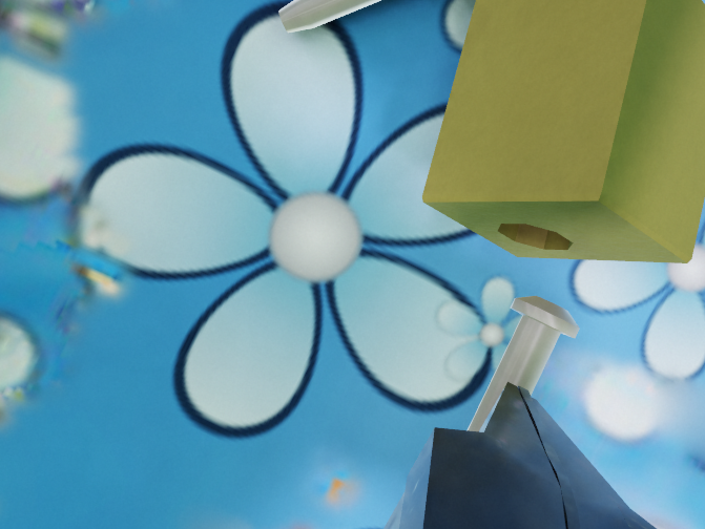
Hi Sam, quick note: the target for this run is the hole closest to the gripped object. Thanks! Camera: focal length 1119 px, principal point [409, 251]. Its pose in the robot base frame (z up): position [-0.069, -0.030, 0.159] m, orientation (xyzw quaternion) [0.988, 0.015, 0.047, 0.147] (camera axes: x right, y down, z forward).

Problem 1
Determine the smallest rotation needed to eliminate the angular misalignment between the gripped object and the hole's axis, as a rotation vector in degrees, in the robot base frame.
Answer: [-12, 8, 7]

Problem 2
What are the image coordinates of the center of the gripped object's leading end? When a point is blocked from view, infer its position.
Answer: [551, 303]

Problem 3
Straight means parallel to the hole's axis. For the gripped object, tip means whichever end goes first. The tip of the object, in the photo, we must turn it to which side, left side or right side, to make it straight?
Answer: left

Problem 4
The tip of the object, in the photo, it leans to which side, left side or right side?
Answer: right

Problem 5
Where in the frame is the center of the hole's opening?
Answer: [534, 237]

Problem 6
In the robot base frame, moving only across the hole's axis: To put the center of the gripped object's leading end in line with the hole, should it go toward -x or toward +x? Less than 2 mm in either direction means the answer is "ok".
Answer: -x

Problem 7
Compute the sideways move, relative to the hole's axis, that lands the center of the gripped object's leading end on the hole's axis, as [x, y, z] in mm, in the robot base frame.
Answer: [-3.3, 0.1, -1.7]

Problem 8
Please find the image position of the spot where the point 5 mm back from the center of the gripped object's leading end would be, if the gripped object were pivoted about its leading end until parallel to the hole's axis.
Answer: [541, 346]

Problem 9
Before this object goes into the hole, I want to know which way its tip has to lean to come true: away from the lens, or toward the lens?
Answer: Away from the lens

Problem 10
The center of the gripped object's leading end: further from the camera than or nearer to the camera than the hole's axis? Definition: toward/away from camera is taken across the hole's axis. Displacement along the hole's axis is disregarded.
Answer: Nearer

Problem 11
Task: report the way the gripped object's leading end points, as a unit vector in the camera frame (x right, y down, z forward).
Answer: [0.44, -0.90, 0.03]

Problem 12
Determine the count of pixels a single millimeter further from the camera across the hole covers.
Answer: 2.4

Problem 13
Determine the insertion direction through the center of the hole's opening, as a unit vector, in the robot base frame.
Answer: [0.26, 0.84, -0.47]

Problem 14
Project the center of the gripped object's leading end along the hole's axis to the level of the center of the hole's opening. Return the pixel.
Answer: [566, 242]

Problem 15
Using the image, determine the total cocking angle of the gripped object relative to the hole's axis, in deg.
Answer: 15.7
